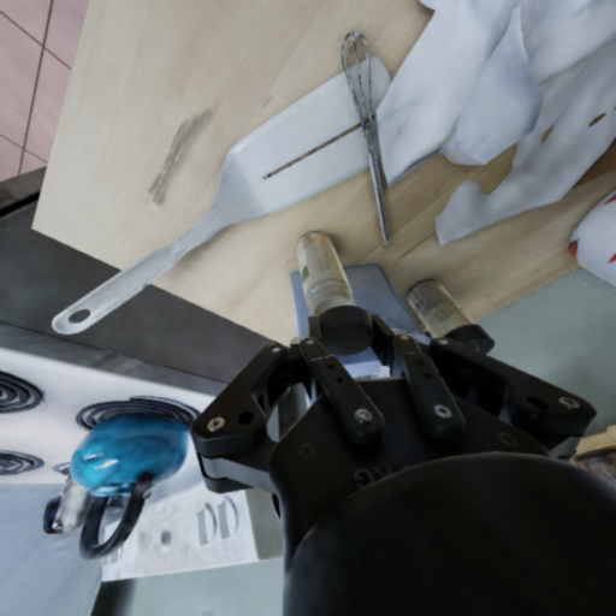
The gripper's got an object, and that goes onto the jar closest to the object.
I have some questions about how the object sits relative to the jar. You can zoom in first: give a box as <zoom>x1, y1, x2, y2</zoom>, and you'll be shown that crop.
<zoom>280, 250, 410, 380</zoom>
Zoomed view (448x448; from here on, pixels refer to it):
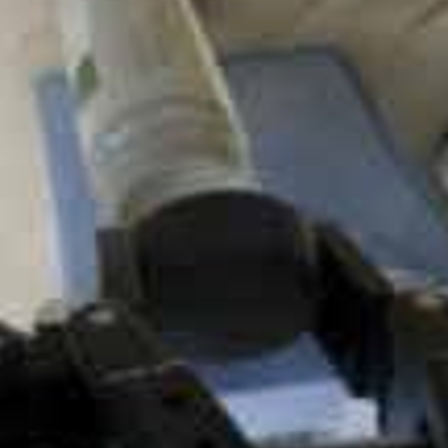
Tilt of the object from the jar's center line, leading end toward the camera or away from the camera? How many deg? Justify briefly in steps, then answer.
Leading end at (215, 253)
10 mm back along its center line: (222, 291)
If it were straight, that would be at (227, 289)
The difference has a component of 0.5 px away from the camera
At about 2.85 px/mm, that's 0.5 / 2.85 = 0.2 mm
Its back end leans asin(0.2 / 10) = 1° that way, so its leading end points toward the camera
=> Toward, 1°
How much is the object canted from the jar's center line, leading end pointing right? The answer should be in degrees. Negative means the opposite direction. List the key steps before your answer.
Leading end at (215, 253)
10 mm back along its center line: (222, 291)
If it were straight, that would be at (227, 289)
The difference has a component of 5.7 px left
At about 4.83 px/mm, that's 5.7 / 4.83 = 1.2 mm
Its back end leans asin(1.2 / 10) = 7° that way, so its leading end points right
=> +7
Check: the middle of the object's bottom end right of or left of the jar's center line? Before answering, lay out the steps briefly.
Leading end at (215, 253), jar at (183, 218)
Gap along the axis ≈ 11.6 mm
Pushed straight on, it lands at (203, 215)
Its miss has a component of 19.8 px right
Scale that way ≈ 4.41 px/mm
Offset = 19.8 / 4.41 = 4.5 mm
=> Right
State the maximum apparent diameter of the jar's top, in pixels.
160 px
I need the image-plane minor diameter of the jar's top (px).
107 px
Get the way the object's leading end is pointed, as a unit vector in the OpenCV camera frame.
[-0.02, -0.74, 0.68]
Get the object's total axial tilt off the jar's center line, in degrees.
7°
